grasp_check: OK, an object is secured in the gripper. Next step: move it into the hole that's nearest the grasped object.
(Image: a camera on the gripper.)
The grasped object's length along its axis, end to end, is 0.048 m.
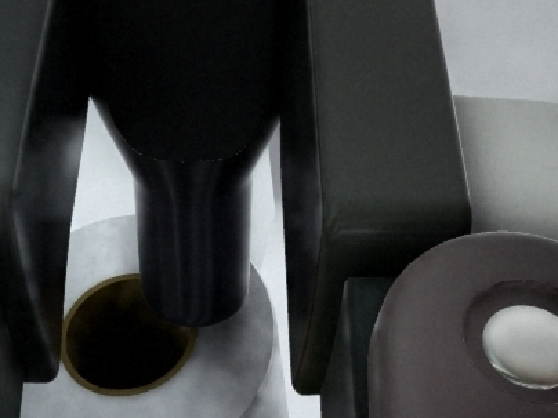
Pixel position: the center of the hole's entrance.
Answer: [127, 332]

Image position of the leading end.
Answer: [194, 288]

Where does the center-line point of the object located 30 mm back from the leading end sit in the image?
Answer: [191, 36]

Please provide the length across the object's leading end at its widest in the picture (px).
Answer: 108 px

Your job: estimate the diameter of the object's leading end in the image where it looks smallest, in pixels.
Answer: 80 px

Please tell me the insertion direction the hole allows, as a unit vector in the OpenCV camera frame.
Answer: [0.15, 0.64, 0.76]

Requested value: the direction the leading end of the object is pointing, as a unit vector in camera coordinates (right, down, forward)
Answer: [0.03, 0.76, 0.65]

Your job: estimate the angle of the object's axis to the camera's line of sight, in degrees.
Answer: 42 degrees

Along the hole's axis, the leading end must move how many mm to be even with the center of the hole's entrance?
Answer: 3.2 mm

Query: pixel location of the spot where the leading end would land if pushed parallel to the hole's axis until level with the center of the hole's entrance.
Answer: [198, 304]

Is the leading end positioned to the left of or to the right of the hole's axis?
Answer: right

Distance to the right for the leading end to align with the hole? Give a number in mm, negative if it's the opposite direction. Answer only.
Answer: -7.8

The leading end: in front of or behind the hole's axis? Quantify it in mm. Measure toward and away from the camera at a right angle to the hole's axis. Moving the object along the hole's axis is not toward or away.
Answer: behind, 0.6 mm

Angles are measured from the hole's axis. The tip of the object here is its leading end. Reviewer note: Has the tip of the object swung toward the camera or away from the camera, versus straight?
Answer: The tip has swung 7° toward the camera.

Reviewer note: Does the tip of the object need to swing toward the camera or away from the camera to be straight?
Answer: The tip needs to swing 7° away from the camera.

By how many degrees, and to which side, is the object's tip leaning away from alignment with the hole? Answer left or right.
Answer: 9 degrees, left

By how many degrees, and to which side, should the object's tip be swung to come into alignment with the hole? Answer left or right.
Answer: 9 degrees, right

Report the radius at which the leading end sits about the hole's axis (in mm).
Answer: 7.8 mm
